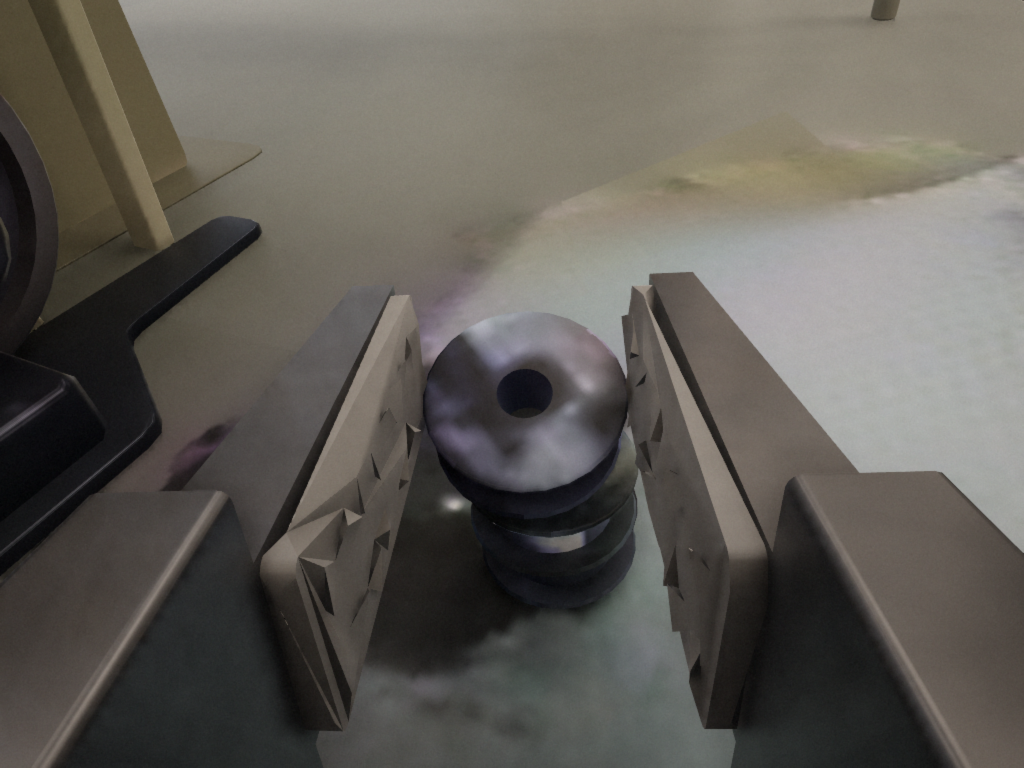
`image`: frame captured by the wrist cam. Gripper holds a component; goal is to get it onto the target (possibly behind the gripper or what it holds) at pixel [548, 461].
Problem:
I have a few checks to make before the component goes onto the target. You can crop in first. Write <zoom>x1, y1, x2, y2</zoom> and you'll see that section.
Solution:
<zoom>350, 280, 720, 650</zoom>
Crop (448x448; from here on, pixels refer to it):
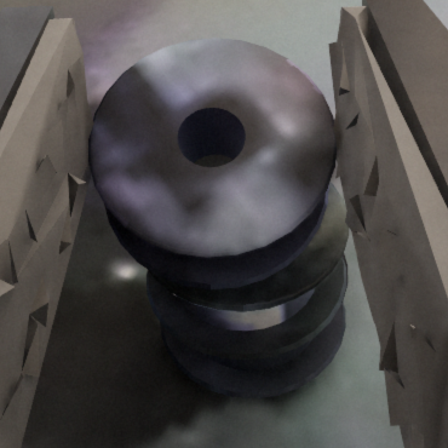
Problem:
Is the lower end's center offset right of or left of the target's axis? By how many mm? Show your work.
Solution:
Lower end at [215, 181], target at [240, 219]
Gap along the axis ≈ 6.1 mm
Pushed straight on, it lands at [219, 223]
Its miss has a component of 21.0 px left
Scale that way ≈ 9.74 px/mm
Offset = 21.0 / 9.74 = 2.2 mm
So: 2.2 mm left
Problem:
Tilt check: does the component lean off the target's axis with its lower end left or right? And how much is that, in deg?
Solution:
1° left
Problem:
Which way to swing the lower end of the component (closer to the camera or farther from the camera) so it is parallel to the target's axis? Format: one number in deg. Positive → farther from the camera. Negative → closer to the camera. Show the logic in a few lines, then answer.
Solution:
Lower end at [215, 181]
10 mm back along its center line: [210, 131]
If it were straight, that would be at [206, 102]
The difference has a component of 23.9 px closer to the camera
At about 7.37 px/mm, that's 23.9 / 7.37 = 3.2 mm
Its top leans asin(3.2 / 10) = 19° that way, so its lower end points farther from the camera
So: -19
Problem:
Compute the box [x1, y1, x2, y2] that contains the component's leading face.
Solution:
[103, 87, 327, 290]
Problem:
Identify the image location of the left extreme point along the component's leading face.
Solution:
[103, 191]
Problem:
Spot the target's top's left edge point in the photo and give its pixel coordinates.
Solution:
[134, 229]
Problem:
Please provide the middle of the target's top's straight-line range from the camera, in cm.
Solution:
8.2 cm
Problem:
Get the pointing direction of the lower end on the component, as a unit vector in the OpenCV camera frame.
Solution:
[0.06, 0.50, 0.86]
